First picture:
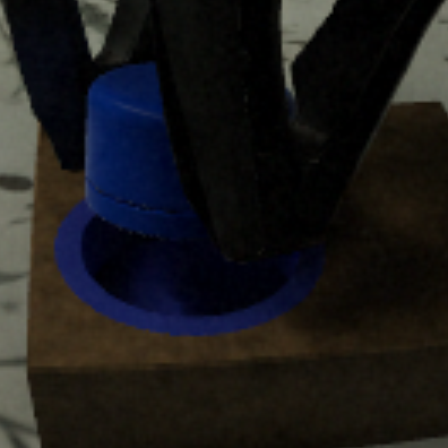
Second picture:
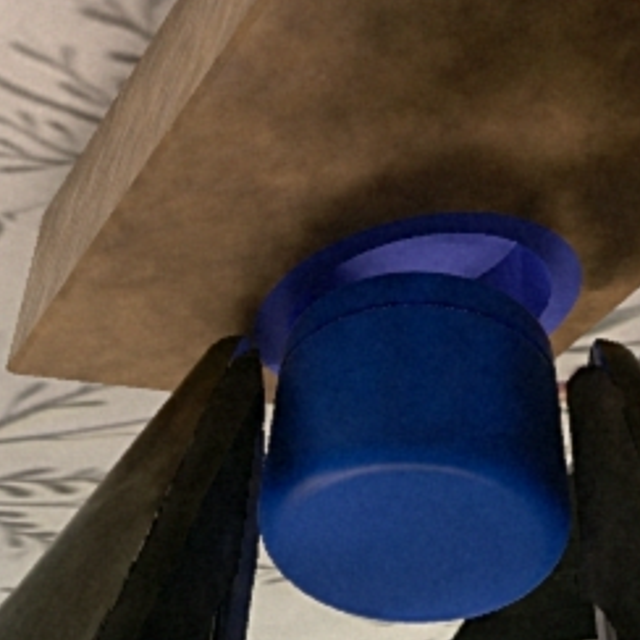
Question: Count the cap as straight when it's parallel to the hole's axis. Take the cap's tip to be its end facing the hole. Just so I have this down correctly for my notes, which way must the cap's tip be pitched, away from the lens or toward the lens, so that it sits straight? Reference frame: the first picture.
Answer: Away
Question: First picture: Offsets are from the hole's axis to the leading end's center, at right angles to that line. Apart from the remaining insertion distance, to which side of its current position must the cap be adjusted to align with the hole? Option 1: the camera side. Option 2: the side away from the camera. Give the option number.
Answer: 1
